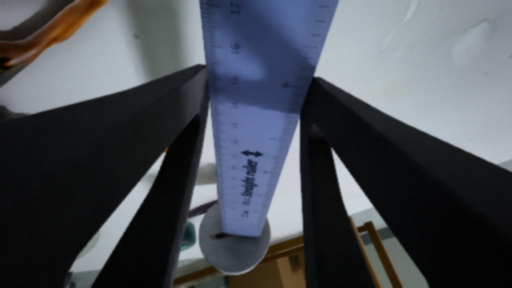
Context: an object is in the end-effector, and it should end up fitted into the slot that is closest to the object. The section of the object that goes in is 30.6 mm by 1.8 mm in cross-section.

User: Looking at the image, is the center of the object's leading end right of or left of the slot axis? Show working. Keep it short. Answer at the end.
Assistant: Leading end at x=241, y=234, slot at x=234, y=232
Gap along the axis ≈ 1.0 mm
Pushed straight in, it lands at x=241, y=234
Its miss has a component of 6.6 px right
Scale that way ≈ 1.21 px/mm
Offset = 6.6 / 1.21 = 5.5 mm
=> Right
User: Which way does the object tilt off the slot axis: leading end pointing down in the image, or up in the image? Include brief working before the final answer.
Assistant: Leading end at x=241, y=234
50 mm back along its center line: x=243, y=212
If it were straight, that would be at x=242, y=220
The difference has a component of 8.4 px up in the image
At about 1.57 px/mm, that's 8.4 / 1.57 = 5.4 mm
Its back end leans asin(5.4 / 50) = 6° that way, so its leading end points down in the image
=> Down
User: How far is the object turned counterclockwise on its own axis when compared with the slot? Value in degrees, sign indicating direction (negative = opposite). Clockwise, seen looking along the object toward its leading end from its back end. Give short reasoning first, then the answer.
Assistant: Across its leading end, its midline runs from x=223, y=232 to x=259, y=236
Matched to the slot, that would run from x=223, y=238 to x=258, y=230
So it's rolled about 19° clockwise
=> -19
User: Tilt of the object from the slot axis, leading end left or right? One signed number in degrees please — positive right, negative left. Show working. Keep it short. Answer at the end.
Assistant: Leading end at x=241, y=234
50 mm back along its center line: x=243, y=212
If it were straight, that would be at x=242, y=220
The difference has a component of 0.9 px right
At about 1.55 px/mm, that's 0.9 / 1.55 = 0.6 mm
Its back end leans asin(0.6 / 50) = 1° that way, so its leading end points left
=> -1
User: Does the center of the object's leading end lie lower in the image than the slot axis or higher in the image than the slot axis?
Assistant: Lower
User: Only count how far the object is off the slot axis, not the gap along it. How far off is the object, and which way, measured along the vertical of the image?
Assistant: 1.7 mm toward the bottom
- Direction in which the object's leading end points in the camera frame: [-0.08, 0.59, 0.80]
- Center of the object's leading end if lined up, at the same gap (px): x=234, y=232
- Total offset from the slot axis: 5.7 mm
